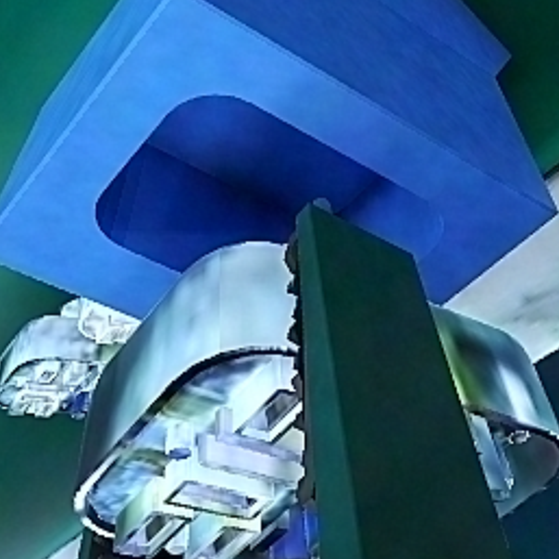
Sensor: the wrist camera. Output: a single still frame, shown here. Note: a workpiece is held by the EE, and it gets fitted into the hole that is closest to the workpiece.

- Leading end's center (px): (298, 224)
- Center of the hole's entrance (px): (272, 224)
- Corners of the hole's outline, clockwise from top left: (199, 74), (465, 222), (328, 338), (74, 226)
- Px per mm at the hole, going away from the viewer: 2.7
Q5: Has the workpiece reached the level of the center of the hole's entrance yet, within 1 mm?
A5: Yes
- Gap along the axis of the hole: 0.9 mm
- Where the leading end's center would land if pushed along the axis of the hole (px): (298, 222)
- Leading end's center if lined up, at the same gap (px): (272, 226)
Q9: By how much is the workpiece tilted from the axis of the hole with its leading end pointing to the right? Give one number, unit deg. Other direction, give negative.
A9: -4.6
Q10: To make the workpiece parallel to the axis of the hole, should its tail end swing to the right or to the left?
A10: Left
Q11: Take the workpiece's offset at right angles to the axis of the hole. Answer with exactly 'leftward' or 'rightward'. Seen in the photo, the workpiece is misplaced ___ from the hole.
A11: rightward
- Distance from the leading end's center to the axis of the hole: 6.6 mm
